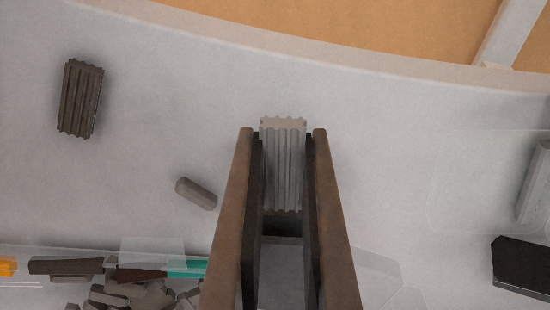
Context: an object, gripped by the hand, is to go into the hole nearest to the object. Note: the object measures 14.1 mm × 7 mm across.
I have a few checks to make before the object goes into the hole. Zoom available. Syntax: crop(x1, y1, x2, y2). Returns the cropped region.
crop(200, 60, 410, 270)
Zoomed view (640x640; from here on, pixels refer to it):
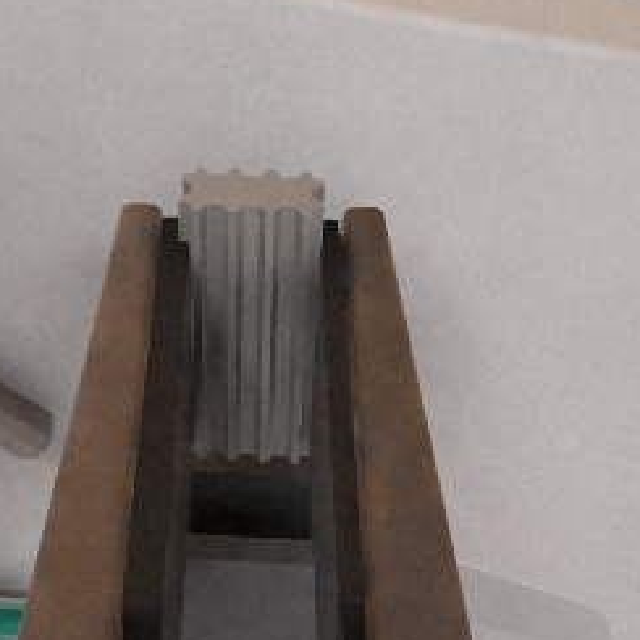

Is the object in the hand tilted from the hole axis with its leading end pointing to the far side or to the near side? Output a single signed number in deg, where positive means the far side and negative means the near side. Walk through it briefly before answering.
Leading end at (248, 438)
30 mm back along its center line: (251, 237)
If it were straight, that would be at (247, 224)
The difference has a component of 13.0 px to the near side
At about 5.72 px/mm, that's 13.0 / 5.72 = 2.3 mm
Its rear end leans asin(2.3 / 30) = 4° that way, so its leading end points to the far side
Answer: +4

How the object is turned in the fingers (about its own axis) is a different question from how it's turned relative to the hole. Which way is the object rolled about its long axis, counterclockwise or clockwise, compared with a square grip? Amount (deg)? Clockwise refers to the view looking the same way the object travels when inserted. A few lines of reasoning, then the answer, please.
Across its leading end, its midline runs from (187, 434) to (310, 441)
Square in the fingers, that would run from (187, 437) to (310, 439)
So it's rolled about 3° clockwise
Answer: 3° clockwise

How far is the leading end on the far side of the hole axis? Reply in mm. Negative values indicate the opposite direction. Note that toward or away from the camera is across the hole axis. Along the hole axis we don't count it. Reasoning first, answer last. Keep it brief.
Leading end at (248, 438), hole at (249, 504)
Gap along the axis ≈ 7.3 mm
Pushed straight in, it lands at (248, 483)
Its miss has a component of 21.1 px to the far side
Scale that way ≈ 6.2 px/mm
Offset = 21.1 / 6.2 = 3.4 mm
Answer: +3.4

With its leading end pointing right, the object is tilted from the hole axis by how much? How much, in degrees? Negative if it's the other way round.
-1

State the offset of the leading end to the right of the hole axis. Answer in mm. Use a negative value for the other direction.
0.0

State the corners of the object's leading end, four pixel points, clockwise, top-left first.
(190, 412), (311, 419), (309, 464), (184, 457)

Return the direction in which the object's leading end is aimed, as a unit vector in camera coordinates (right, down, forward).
[0.00, 0.74, 0.67]
